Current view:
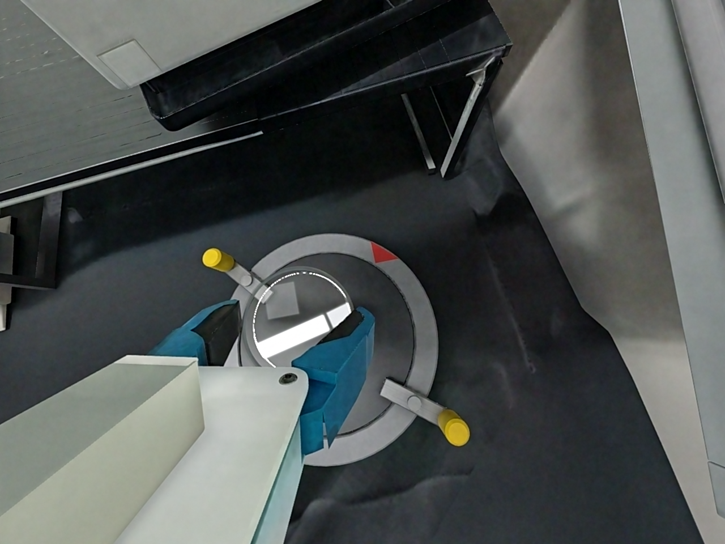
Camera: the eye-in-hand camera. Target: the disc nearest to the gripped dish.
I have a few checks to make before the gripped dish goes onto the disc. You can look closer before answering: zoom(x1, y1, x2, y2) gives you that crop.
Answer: zoom(150, 140, 510, 500)
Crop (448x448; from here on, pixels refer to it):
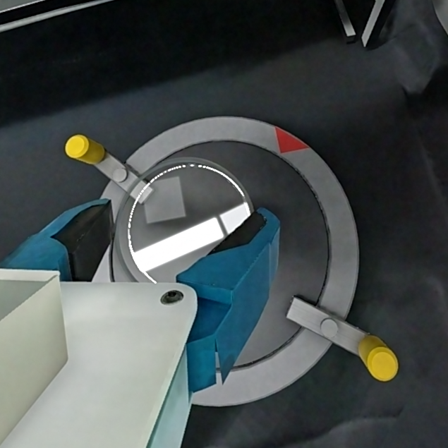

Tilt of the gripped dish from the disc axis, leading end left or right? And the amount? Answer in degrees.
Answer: 1.5° right

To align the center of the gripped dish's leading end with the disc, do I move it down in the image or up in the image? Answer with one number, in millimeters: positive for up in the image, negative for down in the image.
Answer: -12.7

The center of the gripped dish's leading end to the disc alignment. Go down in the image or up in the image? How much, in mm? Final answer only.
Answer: 12.7 mm down

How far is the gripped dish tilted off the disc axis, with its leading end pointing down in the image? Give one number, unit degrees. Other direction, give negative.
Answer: -5.2

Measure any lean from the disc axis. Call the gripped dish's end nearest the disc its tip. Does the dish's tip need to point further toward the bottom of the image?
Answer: Yes
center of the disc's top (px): [218, 244]
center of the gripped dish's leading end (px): [189, 227]
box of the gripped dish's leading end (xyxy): [127, 163, 252, 295]
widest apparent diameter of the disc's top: 230 px
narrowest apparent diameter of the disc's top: 215 px
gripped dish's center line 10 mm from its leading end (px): [183, 228]
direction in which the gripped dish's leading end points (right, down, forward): [0.08, 0.14, 0.99]
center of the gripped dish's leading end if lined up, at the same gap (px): [209, 246]
